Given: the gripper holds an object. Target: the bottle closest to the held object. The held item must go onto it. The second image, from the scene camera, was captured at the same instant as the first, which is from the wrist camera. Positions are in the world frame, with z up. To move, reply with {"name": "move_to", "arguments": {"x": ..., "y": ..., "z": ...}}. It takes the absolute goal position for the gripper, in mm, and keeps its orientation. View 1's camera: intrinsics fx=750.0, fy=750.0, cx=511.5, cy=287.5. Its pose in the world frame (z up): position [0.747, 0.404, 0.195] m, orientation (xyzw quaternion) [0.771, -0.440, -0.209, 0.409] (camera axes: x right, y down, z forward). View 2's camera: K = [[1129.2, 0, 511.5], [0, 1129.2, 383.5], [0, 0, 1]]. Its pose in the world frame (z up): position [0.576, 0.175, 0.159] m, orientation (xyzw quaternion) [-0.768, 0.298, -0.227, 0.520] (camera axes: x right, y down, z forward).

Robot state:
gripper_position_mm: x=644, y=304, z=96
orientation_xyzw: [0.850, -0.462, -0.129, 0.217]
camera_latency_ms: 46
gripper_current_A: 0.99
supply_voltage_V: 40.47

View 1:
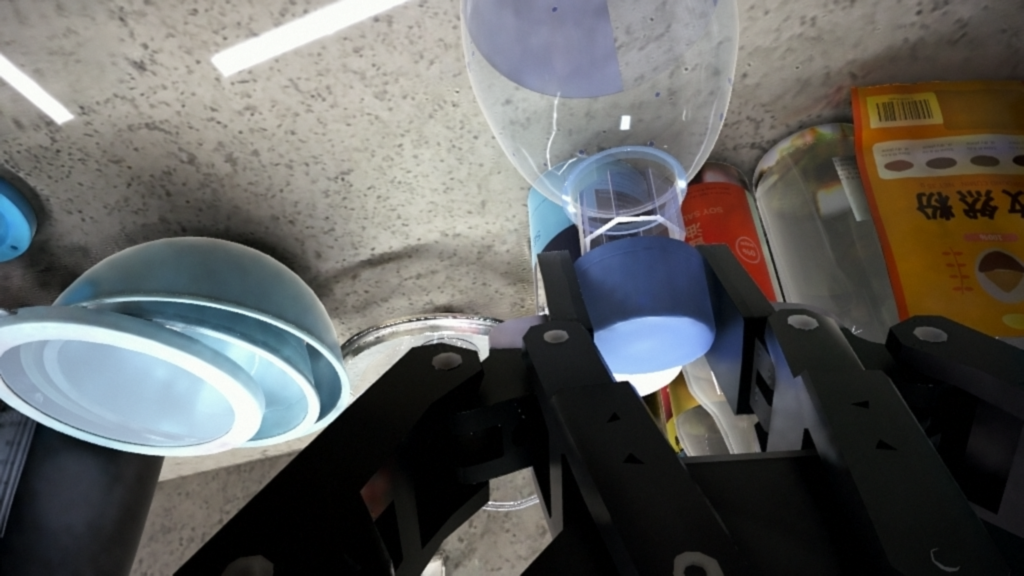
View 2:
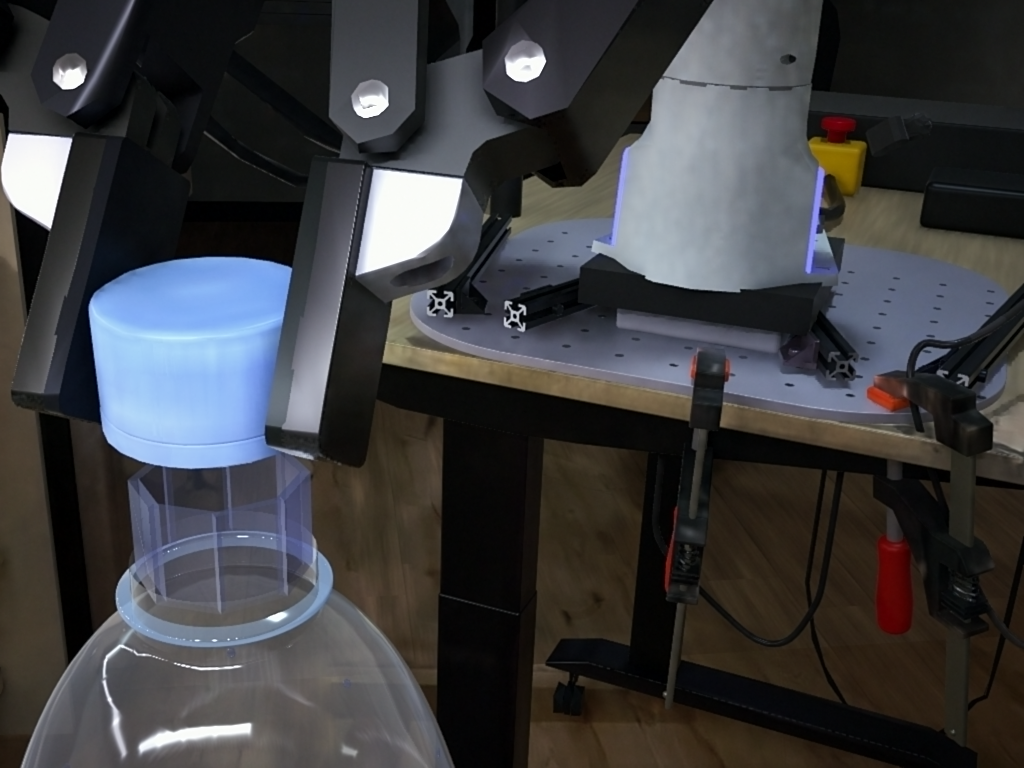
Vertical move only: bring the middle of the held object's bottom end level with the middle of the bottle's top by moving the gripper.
{"name": "move_to", "arguments": {"x": 644, "y": 304, "z": 88}}
